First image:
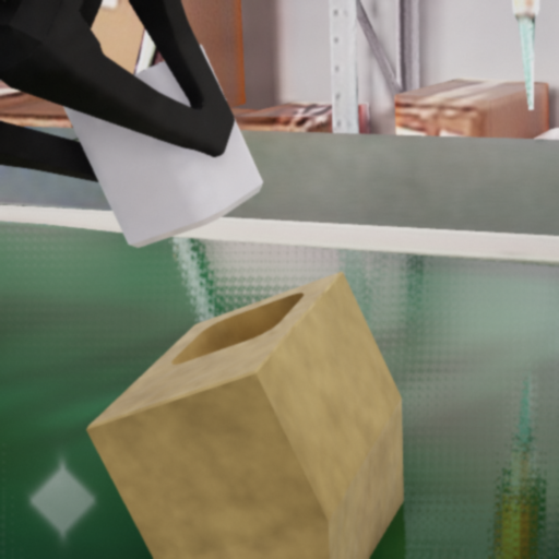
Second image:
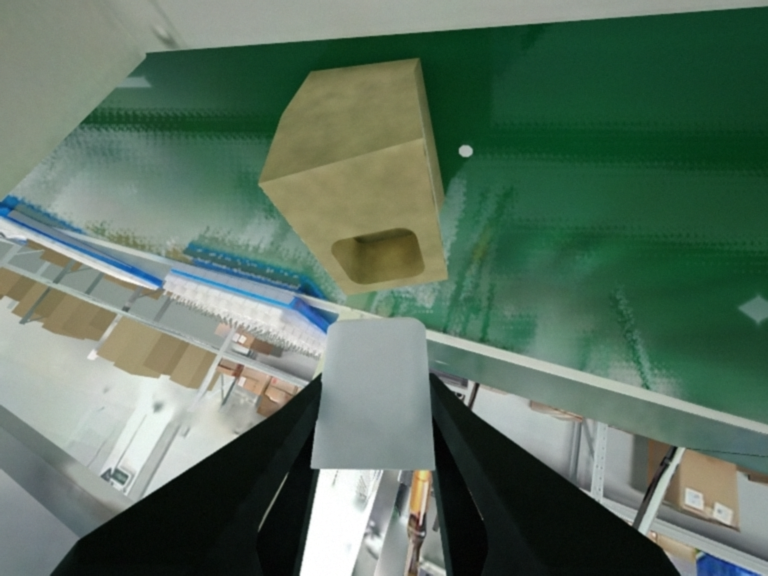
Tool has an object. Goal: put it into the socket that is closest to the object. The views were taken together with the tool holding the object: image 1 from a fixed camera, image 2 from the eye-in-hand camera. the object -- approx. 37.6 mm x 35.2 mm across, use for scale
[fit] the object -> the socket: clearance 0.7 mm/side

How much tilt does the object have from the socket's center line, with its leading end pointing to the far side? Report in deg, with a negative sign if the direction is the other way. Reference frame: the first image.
0

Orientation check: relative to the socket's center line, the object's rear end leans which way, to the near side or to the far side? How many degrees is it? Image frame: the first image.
0°

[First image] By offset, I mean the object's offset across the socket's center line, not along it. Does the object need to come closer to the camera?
Yes.

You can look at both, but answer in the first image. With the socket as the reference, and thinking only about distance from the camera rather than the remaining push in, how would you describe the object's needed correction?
Closer to the camera

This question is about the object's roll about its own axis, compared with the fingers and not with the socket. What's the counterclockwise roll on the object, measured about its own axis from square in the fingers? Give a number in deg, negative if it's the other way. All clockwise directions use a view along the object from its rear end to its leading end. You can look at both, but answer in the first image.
8

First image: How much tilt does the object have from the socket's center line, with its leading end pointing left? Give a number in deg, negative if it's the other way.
1

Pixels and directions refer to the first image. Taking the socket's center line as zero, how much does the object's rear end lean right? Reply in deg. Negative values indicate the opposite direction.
1

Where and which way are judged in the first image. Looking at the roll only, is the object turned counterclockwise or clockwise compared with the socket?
Clockwise

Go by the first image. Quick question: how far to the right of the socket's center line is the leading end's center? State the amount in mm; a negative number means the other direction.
3.8

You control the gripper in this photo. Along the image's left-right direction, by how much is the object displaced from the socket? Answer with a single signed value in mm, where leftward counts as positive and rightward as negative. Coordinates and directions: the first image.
-3.8 mm
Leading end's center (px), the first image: (198, 218)
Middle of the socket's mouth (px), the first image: (238, 328)
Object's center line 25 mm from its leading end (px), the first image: (164, 143)
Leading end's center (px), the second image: (379, 334)
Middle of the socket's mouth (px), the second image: (380, 259)
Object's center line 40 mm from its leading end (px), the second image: (377, 443)
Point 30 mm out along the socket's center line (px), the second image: (380, 317)
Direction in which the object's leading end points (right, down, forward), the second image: [0.01, -0.85, 0.52]
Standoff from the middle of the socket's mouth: 35.4 mm
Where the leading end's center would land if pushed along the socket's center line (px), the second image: (379, 266)
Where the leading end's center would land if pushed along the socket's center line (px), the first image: (248, 320)

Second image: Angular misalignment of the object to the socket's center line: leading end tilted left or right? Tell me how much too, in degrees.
Right, 1°
